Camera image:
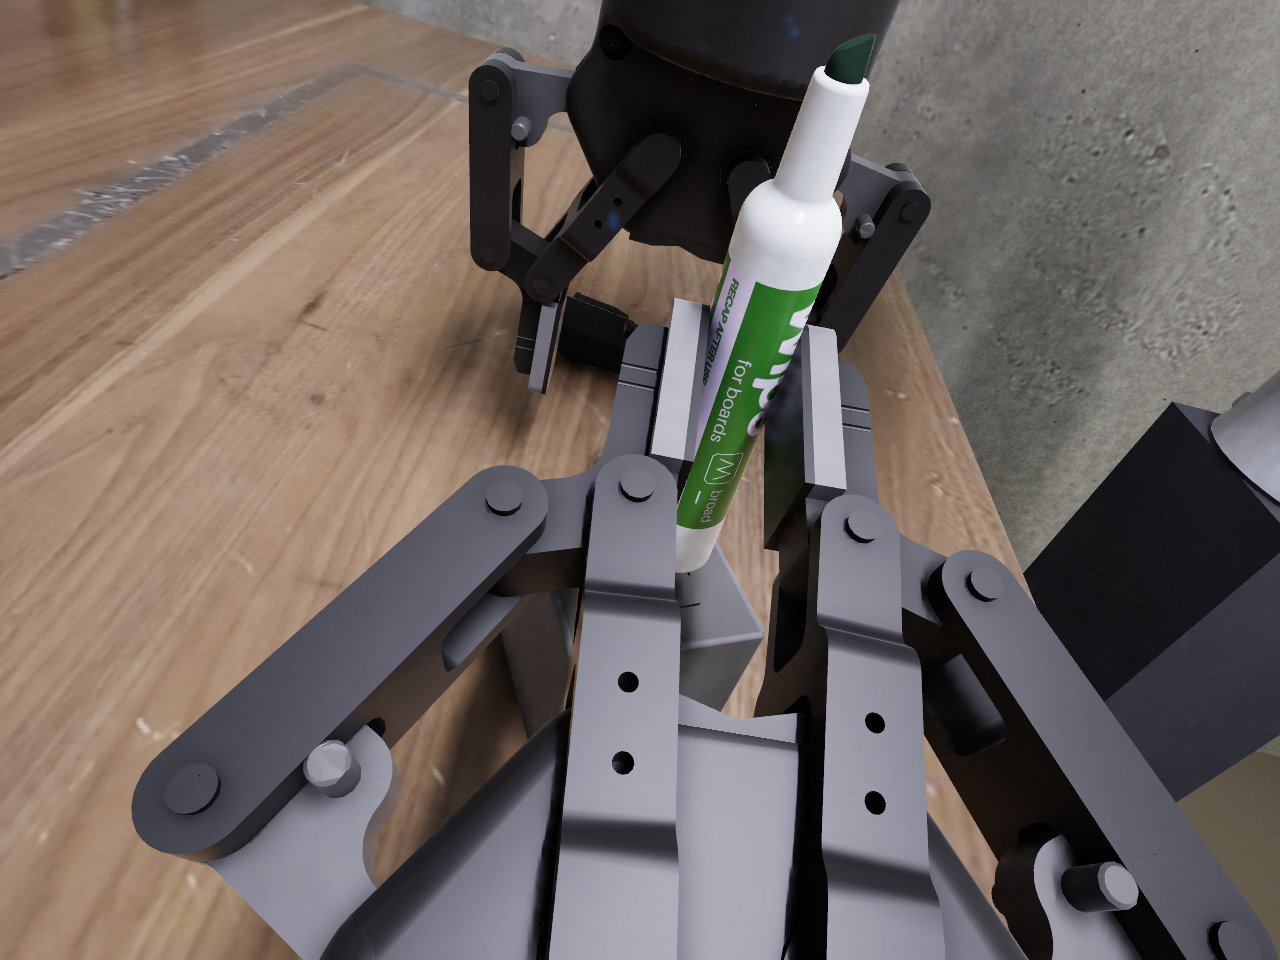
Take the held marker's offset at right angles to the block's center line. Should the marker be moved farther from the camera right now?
Yes
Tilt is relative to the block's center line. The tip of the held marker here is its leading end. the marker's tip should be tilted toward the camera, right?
yes
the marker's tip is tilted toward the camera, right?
no
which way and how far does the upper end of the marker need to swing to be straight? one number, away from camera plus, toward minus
+10°
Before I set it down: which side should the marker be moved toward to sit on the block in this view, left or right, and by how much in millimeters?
Left, 6.2 millimeters
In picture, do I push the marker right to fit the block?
No
